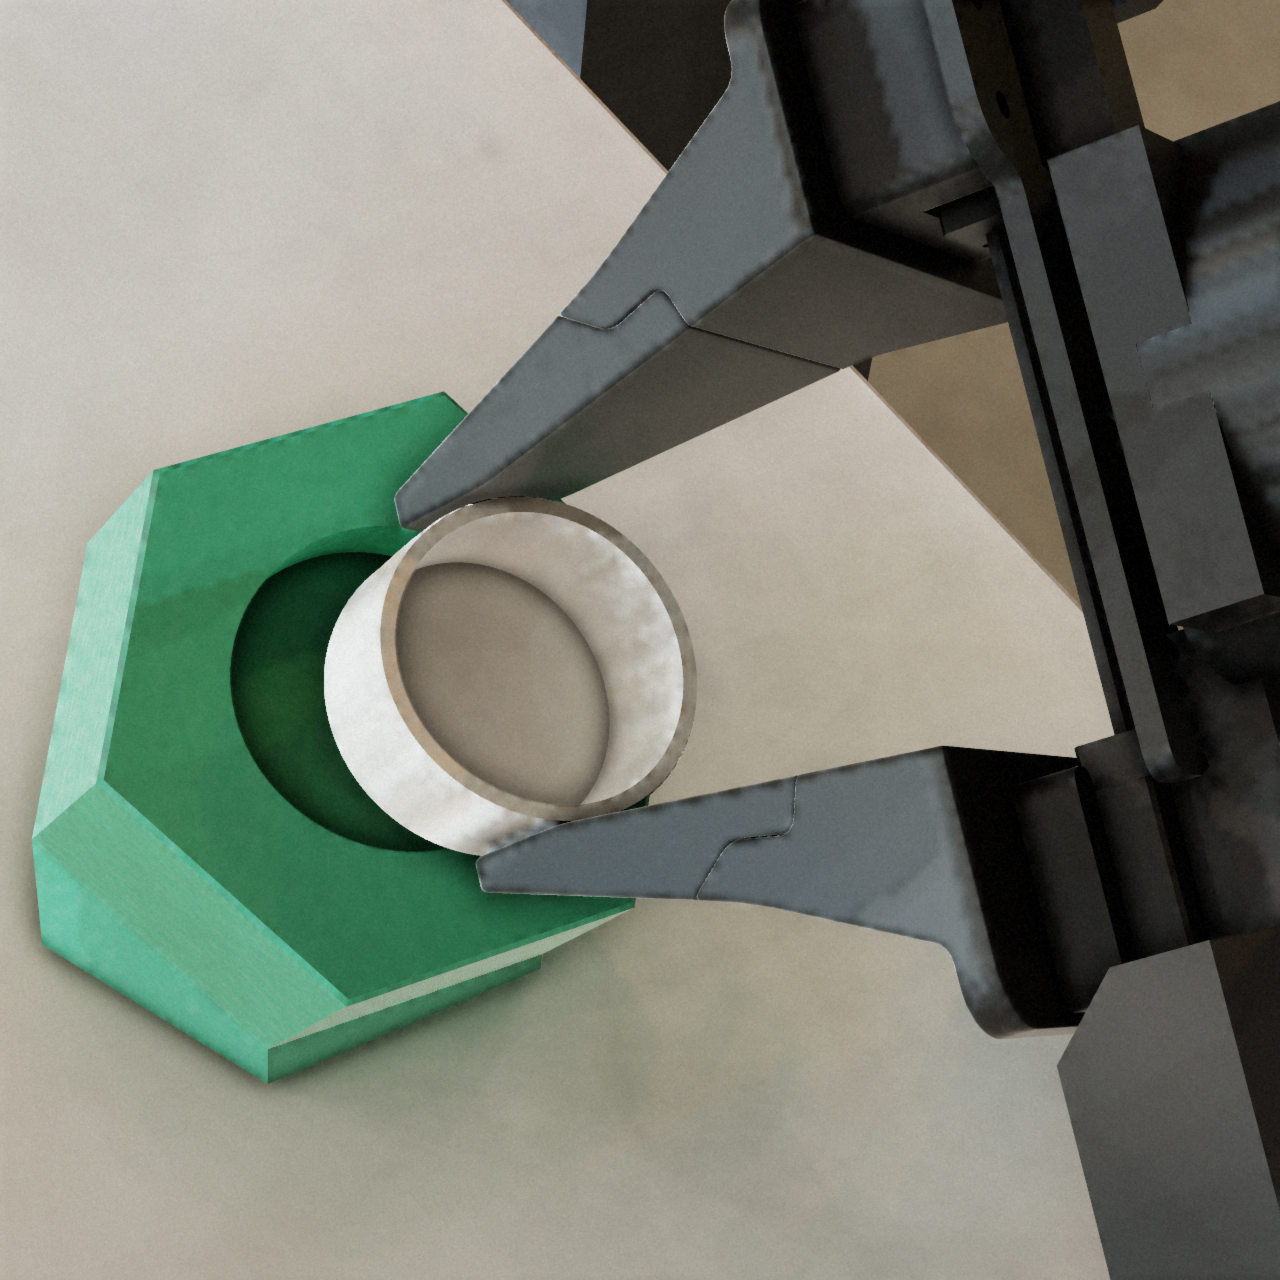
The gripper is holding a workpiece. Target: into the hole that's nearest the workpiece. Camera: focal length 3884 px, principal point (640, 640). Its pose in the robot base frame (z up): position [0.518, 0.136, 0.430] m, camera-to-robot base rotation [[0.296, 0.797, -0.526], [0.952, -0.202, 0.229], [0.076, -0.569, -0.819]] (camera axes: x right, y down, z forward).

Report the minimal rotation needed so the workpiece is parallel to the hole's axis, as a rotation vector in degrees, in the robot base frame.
[6, 2, -3]
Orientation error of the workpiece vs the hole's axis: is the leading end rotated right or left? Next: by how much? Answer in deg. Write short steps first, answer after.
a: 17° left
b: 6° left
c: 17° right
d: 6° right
Leading end at (469, 706)
10 mm back along its center line: (506, 682)
If it were straight, that would be at (498, 686)
The difference has a component of 8.1 px right
At about 8.29 px/mm, that's 8.1 / 8.29 = 1.0 mm
Its rear end leans asin(1.0 / 10) = 6° that way, so its leading end points left
So: b
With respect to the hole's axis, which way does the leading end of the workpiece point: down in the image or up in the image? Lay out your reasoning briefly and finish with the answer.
Leading end at (469, 706)
10 mm back along its center line: (506, 682)
If it were straight, that would be at (498, 686)
The difference has a component of 4.7 px up in the image
At about 8.48 px/mm, that's 4.7 / 8.48 = 0.6 mm
Its rear end leans asin(0.6 / 10) = 3° that way, so its leading end points down in the image
So: Down
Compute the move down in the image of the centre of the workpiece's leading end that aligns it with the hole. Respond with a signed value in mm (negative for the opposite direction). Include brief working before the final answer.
Leading end at (469, 706), hole at (398, 689)
Gap along the axis ≈ 9.4 mm
Pushed straight in, it lands at (443, 725)
Its miss has a component of 31.0 px down in the image
Scale that way ≈ 8.19 px/mm
Offset = 31.0 / 8.19 = 3.8 mm
So: -3.8
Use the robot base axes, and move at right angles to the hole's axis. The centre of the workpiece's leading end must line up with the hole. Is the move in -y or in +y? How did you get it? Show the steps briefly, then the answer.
Move right ≈ -5.7 mm, along [0.17, 0.95, -0.28]
Move down in the image ≈ -3.8 mm, along [0.91, -0.26, -0.33]
y: -5.7 × 0.95 + -3.8 × -0.26 = -4.4 mm
So: -y
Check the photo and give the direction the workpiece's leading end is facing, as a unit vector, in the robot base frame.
[-0.35, -0.31, -0.89]
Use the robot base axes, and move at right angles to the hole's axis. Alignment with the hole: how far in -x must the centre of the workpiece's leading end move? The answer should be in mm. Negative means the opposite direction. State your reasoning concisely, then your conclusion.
Move right ≈ -5.7 mm, along [0.17, 0.95, -0.28]
Move down in the image ≈ -3.8 mm, along [0.91, -0.26, -0.33]
x: -5.7 × 0.17 + -3.8 × 0.91 = -4.4 mm
So: 4.4
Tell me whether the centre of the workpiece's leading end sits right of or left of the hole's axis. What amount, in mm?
Right, 5.7 mm
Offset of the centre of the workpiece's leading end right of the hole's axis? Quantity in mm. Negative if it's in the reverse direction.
5.7
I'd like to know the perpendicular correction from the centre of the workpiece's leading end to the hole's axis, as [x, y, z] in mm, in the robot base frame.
[-4.4, -4.4, 2.8]
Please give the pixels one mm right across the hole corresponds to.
8.1
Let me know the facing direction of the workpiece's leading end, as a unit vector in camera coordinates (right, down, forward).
[-0.46, 0.29, 0.84]
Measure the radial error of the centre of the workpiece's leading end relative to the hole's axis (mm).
6.8 mm
